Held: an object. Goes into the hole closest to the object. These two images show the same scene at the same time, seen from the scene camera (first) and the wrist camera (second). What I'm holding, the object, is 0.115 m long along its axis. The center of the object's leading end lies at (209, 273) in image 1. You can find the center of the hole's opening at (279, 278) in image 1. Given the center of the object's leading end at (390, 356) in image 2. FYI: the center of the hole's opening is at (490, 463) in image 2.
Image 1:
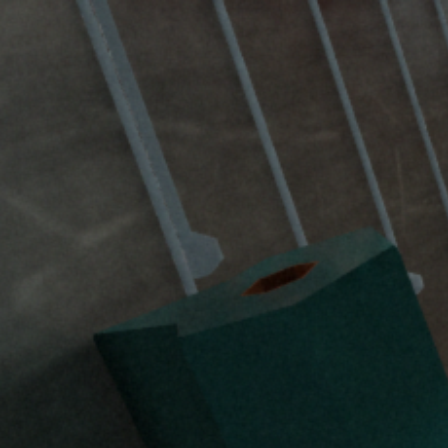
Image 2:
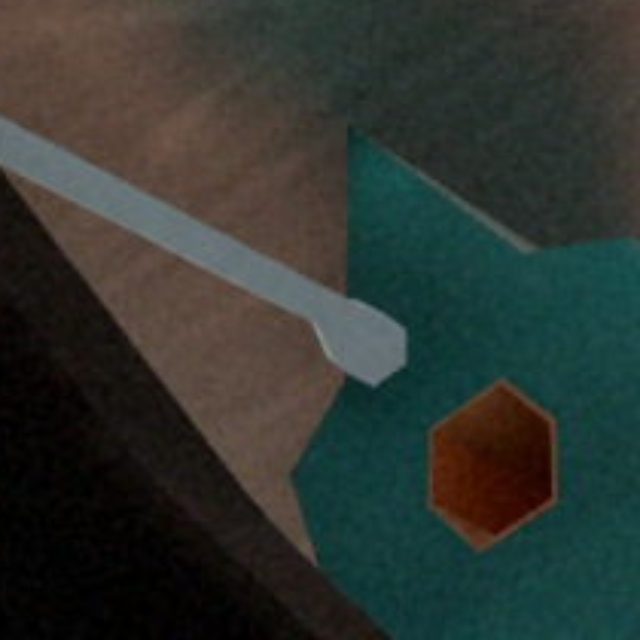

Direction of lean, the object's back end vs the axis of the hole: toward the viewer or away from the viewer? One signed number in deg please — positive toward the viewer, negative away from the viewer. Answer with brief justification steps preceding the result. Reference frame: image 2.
If it were straight, the object would be seen about 44° from end-on
It's seen about 41° from end-on
Its back end leans 44 - 41 = 3° toward the viewer, so its leading end points away from the viewer
Answer: 3

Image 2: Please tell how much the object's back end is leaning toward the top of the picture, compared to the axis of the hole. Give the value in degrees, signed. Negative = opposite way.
-2

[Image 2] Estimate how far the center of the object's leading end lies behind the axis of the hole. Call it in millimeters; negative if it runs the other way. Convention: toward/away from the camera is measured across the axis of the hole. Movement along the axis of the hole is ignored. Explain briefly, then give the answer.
Image 2: leading end at (390, 356), hole at (490, 463)
Image 1: leading end at (209, 273), hole at (279, 278)
Let g be the gap along the axis, d the offset away from image 2's camera, and s the offset downward in image 2
s ≈ -2.8 mm
In image 2 it looks 8.1 mm out along the axis: 0.65 g + 0.76 d + 0.01 s = 8.1
In image 1 it looks 4.0 mm out along the axis: 0.98 g - 0.01 d - 0.21 s = 4.0
Solving: g = 3.6 mm, d = 7.7 mm
Answer: 7.7

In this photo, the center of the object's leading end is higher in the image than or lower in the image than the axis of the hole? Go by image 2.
Higher
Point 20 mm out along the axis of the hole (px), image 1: (214, 125)
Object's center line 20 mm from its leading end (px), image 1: (151, 117)
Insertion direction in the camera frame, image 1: [0.37, 0.87, 0.33]
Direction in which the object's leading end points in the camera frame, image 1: [0.31, 0.88, 0.36]
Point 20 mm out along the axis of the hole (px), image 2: (271, 342)
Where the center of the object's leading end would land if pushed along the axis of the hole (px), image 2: (426, 376)
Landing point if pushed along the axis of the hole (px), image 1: (220, 299)
